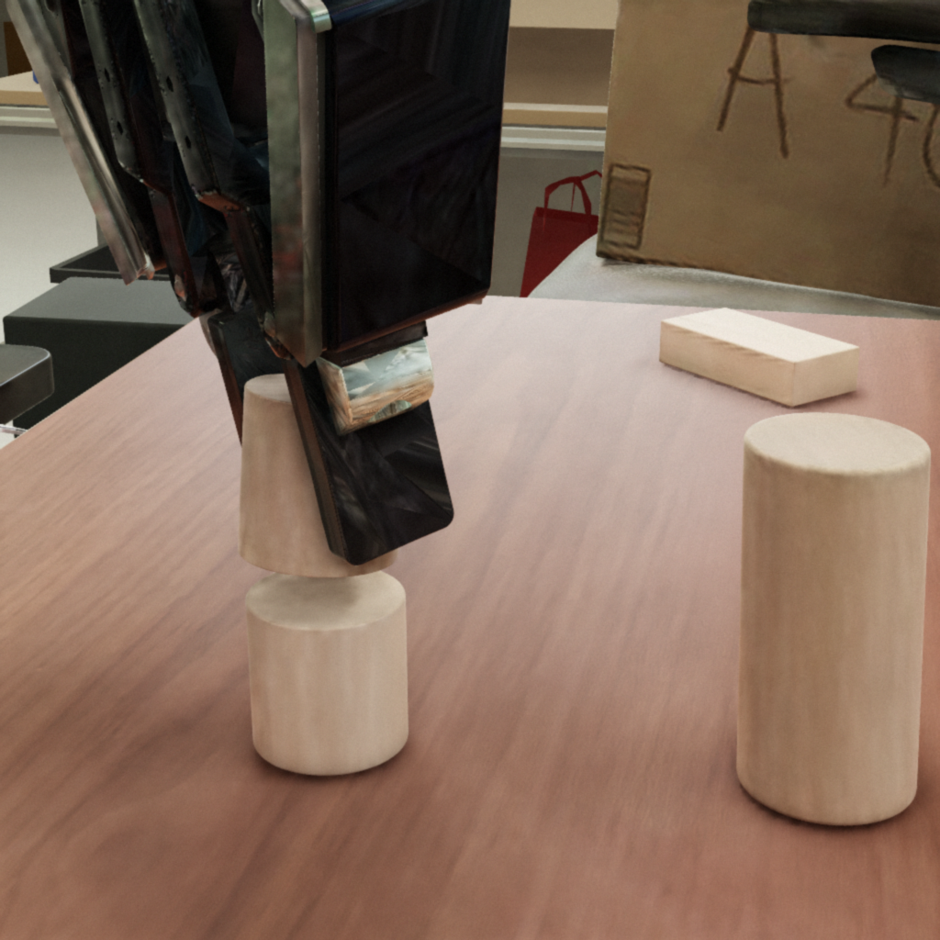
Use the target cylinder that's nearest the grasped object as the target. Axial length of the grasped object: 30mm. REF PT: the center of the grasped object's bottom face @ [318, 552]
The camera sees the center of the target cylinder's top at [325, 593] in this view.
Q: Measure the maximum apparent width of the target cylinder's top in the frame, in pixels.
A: 160
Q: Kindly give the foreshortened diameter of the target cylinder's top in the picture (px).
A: 66
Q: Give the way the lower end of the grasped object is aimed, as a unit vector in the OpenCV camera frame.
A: [-0.06, 0.97, 0.25]
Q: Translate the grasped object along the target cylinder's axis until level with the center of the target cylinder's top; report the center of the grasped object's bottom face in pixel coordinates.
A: [319, 596]
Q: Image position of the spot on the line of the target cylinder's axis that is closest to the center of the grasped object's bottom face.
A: [324, 549]
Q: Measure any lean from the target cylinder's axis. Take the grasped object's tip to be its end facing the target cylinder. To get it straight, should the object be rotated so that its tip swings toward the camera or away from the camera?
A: Away from the camera
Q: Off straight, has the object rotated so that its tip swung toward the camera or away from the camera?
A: Toward the camera
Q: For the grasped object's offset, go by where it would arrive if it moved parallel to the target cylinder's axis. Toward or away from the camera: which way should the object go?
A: Away from the camera
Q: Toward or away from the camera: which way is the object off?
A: Toward the camera
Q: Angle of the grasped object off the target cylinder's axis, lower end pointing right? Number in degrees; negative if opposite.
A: -4
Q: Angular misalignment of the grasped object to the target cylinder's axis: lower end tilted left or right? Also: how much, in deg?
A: 4 deg left
